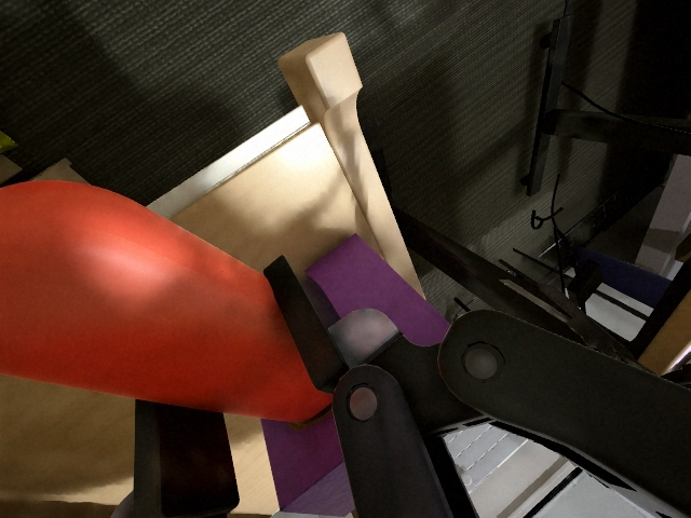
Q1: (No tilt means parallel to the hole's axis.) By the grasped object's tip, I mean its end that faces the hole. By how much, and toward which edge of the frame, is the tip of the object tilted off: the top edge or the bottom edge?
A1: 8° toward the top edge

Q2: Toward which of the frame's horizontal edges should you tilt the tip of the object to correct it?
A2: Toward the bottom edge

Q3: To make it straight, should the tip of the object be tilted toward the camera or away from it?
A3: The tip should be tilted 6° toward the camera.

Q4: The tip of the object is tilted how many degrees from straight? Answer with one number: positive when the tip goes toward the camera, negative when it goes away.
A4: -6°
